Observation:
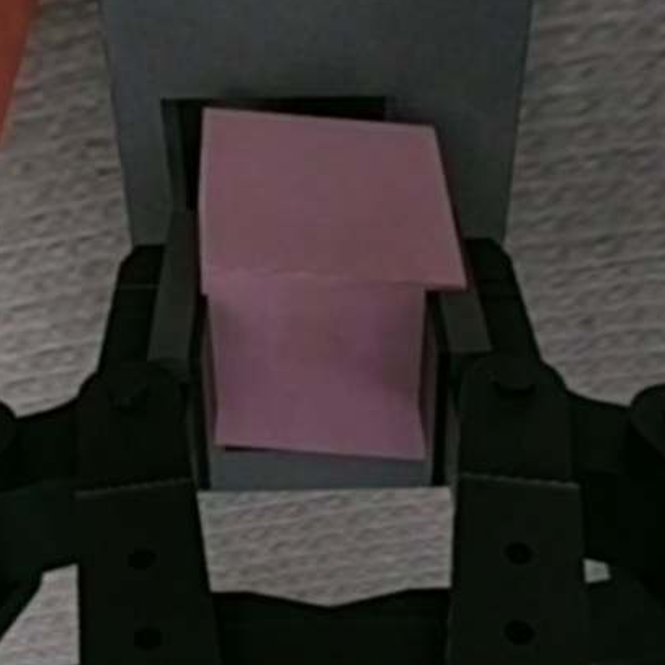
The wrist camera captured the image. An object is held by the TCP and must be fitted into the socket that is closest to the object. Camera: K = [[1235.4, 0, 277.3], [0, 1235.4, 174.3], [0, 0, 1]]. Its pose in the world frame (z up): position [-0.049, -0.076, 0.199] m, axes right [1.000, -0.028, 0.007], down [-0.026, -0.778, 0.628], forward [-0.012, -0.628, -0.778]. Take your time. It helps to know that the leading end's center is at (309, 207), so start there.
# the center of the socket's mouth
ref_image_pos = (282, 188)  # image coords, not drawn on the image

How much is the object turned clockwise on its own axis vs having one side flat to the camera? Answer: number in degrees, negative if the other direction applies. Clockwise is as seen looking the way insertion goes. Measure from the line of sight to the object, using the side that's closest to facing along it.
7.5
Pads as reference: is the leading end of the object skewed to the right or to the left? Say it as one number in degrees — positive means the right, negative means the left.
0.0
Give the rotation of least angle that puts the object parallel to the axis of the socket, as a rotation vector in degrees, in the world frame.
[1, 0, 0]
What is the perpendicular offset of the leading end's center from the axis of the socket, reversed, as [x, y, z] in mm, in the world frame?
[-4.3, -2.7, 0.0]
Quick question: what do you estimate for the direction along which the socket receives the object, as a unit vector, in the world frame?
[0.00, 0.00, -1.00]
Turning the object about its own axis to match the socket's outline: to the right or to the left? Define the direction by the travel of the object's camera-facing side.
left
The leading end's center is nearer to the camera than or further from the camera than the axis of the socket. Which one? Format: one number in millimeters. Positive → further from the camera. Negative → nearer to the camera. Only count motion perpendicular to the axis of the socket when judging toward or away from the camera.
-2.7
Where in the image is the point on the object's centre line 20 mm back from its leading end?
(312, 294)
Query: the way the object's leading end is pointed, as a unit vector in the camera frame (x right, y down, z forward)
[0.00, -0.62, 0.79]
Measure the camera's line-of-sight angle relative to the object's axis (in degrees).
39.6 degrees
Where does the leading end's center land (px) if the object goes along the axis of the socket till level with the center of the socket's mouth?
(307, 175)
